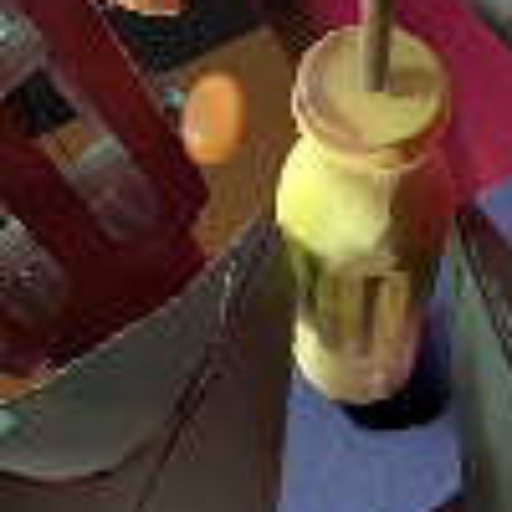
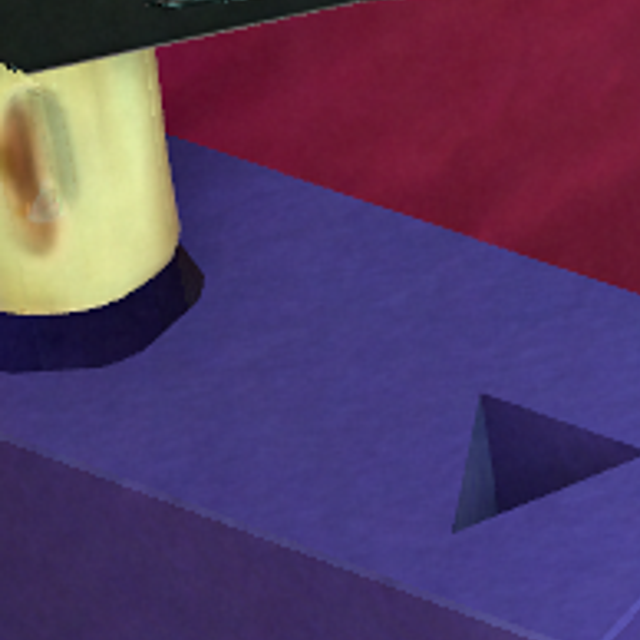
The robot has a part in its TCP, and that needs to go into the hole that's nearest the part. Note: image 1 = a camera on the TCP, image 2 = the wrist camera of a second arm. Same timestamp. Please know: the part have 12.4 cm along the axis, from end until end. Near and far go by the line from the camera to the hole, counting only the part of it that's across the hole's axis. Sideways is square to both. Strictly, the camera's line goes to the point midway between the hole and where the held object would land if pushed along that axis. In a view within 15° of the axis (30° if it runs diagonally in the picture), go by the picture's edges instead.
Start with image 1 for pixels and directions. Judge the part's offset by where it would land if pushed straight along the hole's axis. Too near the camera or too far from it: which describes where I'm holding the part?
Too far from it.
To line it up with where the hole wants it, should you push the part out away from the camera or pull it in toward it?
Pull in
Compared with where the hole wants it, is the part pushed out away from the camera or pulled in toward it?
Pushed out
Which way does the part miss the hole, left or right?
left
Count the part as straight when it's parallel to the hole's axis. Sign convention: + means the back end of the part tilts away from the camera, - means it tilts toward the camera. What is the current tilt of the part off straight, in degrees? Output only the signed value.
-3
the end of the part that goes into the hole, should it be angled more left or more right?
right
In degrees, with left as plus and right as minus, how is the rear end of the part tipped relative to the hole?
-7°
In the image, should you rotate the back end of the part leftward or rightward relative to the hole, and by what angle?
Leftward, 7°
